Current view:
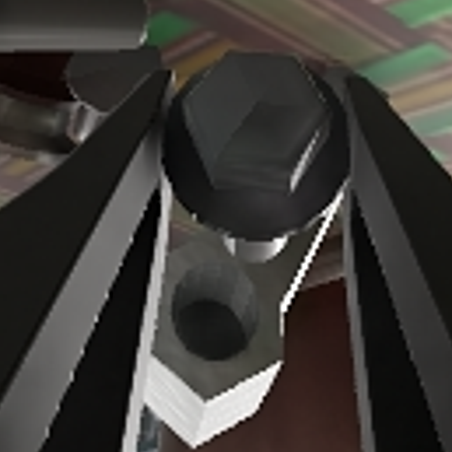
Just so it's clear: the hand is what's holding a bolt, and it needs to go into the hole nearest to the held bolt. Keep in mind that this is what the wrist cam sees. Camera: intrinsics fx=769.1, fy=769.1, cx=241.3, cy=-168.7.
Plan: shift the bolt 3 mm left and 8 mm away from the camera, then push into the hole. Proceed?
Not yet. That move goes the wrong way. Tilt the bolt's back end 6° right, pivoting on its leading end. Move the bolt 3 mm left and 8 mm towards the camera. Then push it straight in.

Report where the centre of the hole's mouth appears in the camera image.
(215, 308)

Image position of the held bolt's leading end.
(254, 229)

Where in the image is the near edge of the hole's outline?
(201, 359)

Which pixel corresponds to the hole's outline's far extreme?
(228, 261)

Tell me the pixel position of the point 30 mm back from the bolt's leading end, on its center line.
(256, 127)

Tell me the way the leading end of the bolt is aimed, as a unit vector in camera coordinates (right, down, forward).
[0.00, 0.76, 0.64]

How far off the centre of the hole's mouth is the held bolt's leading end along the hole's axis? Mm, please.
Can't tell exactly from nearly end-on: about 5 to 21 mm. A look from the side would settle it.

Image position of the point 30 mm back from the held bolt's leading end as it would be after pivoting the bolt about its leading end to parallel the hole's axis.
(280, 142)

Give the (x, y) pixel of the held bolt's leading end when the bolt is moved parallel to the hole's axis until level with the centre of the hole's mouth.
(244, 264)
